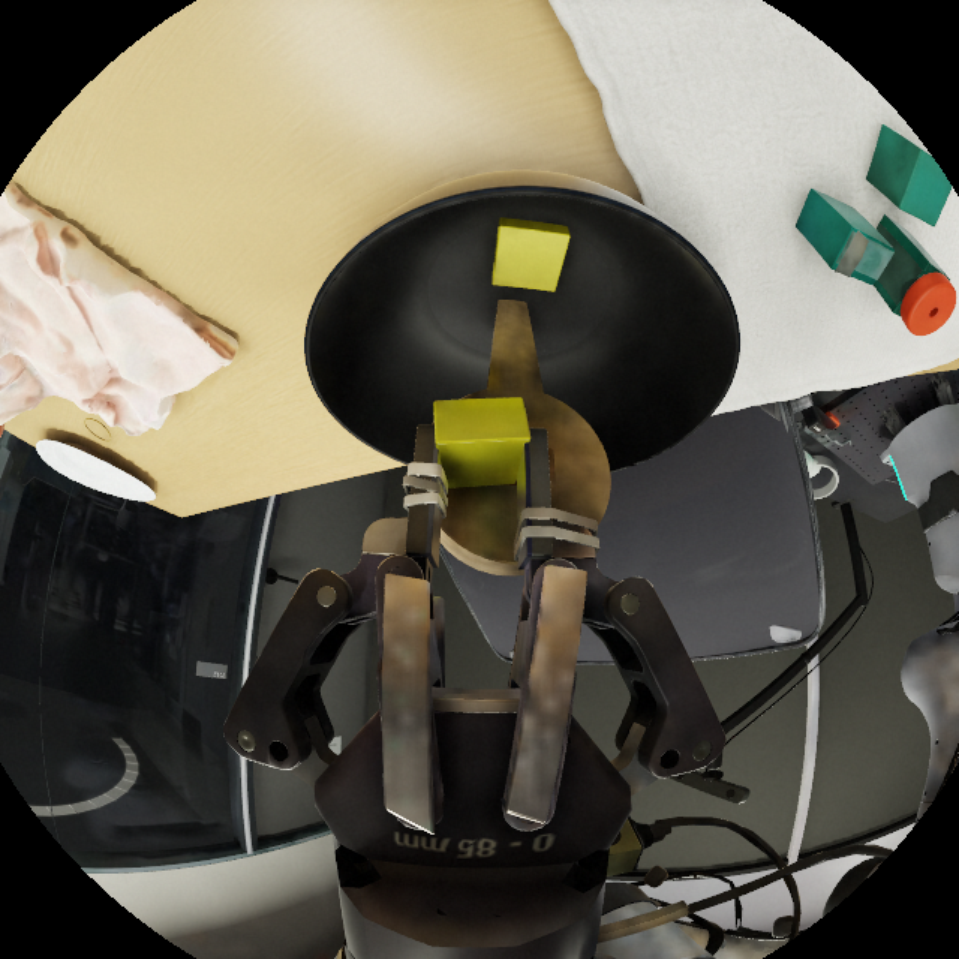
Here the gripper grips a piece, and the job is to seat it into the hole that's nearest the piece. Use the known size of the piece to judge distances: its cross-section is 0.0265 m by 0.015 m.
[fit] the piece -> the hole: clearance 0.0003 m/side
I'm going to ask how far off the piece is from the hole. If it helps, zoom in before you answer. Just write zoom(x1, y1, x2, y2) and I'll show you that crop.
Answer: zoom(330, 320, 610, 600)
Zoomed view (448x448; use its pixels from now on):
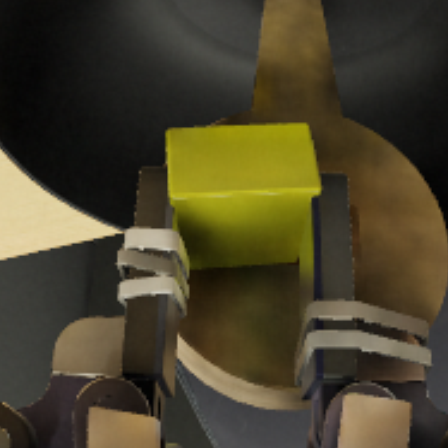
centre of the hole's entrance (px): (301, 232)
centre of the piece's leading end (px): (232, 236)
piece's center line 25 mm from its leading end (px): (241, 171)
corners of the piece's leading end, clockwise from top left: (169, 209), (287, 203), (297, 263), (173, 271)
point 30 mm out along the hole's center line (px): (327, 160)
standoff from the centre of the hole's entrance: 2.0 mm
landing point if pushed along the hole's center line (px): (232, 240)
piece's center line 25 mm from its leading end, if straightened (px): (241, 176)

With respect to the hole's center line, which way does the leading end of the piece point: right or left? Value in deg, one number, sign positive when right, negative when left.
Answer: 1

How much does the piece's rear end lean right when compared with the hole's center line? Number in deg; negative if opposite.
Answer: -1

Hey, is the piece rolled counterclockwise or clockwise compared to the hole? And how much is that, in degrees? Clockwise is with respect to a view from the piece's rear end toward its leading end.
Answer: counterclockwise, 7 degrees

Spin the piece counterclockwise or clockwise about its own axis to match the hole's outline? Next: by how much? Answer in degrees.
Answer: clockwise, 7 degrees

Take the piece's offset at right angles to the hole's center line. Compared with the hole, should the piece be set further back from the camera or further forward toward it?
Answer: Further back

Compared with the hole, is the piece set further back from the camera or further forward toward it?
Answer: Further forward

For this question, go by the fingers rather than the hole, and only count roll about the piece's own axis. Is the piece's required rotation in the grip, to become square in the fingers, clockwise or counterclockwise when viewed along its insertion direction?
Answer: Clockwise

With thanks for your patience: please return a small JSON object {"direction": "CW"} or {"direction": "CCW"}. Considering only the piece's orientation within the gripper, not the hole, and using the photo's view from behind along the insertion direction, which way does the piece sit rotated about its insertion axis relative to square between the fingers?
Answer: {"direction": "CCW"}

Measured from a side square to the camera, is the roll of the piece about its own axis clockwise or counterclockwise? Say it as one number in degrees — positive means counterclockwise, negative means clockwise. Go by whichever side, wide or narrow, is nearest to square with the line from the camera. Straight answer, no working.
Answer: 12
